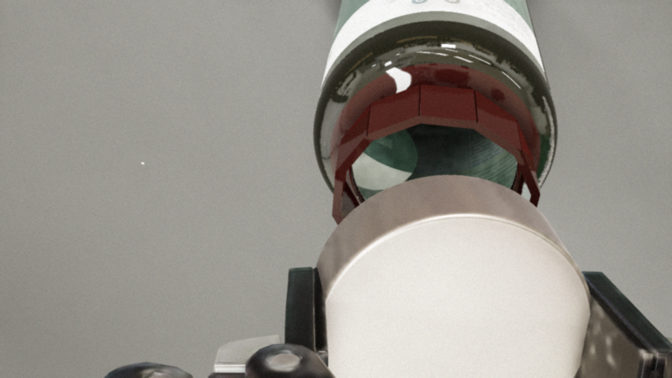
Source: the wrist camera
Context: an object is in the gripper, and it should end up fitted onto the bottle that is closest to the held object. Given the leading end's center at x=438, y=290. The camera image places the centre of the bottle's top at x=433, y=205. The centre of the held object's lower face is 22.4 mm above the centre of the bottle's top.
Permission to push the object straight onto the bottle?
Not yet. Swing the object's back end 9° left and 9° away from the camera, pivoting on its leading end. Move the object 0.9 mm left and 6.1 mm towards the camera. Then guide it straight on.
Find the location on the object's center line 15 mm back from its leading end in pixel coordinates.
x=451, y=331
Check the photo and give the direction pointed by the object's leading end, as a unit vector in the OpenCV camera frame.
[-0.04, -0.42, 0.90]
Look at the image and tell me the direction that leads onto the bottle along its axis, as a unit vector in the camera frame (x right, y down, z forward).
[0.10, -0.57, 0.81]
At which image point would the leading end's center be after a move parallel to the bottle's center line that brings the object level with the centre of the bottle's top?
x=438, y=226
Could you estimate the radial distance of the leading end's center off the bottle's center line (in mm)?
6.2 mm
